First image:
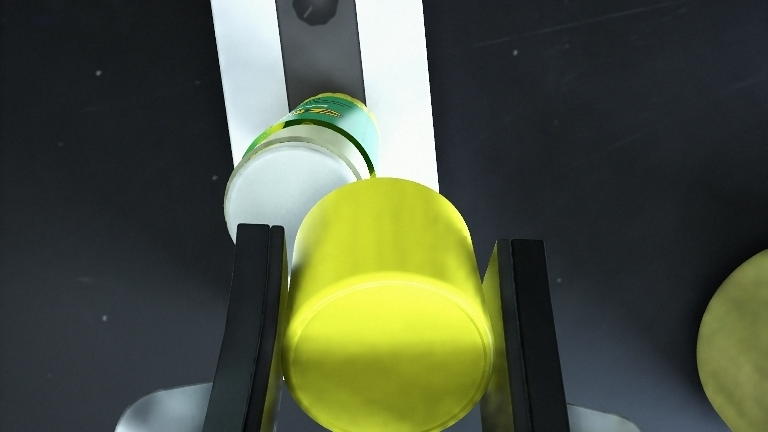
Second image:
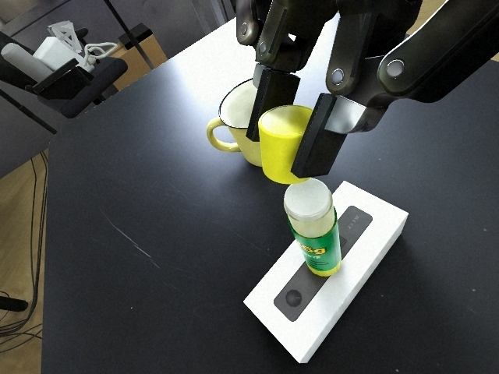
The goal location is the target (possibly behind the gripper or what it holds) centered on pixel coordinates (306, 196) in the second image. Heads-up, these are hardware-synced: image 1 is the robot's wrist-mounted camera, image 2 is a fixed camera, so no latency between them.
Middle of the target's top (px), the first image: x=293, y=214
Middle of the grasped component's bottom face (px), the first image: x=383, y=257
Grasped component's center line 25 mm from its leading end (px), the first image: x=387, y=348
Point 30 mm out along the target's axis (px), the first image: x=269, y=258
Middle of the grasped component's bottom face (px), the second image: x=289, y=165
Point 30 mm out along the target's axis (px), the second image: x=297, y=162
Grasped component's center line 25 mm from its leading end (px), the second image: x=289, y=126
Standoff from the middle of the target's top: 9 mm
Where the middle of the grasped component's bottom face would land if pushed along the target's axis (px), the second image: x=292, y=174
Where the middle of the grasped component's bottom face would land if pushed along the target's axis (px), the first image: x=383, y=244

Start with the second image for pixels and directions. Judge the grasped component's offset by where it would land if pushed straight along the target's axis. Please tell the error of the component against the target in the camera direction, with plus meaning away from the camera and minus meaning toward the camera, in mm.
+17 mm

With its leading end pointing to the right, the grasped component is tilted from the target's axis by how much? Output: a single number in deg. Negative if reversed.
-13

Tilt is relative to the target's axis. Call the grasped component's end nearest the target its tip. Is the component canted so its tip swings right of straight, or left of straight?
Left

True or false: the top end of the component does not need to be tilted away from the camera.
True

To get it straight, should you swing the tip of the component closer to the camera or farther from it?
farther

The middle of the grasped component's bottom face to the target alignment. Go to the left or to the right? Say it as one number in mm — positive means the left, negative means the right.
-4

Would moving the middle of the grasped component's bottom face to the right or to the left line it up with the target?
Right

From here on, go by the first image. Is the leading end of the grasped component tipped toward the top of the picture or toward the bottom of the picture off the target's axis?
Up

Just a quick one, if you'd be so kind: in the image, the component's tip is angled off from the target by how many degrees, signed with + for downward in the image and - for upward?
-16°
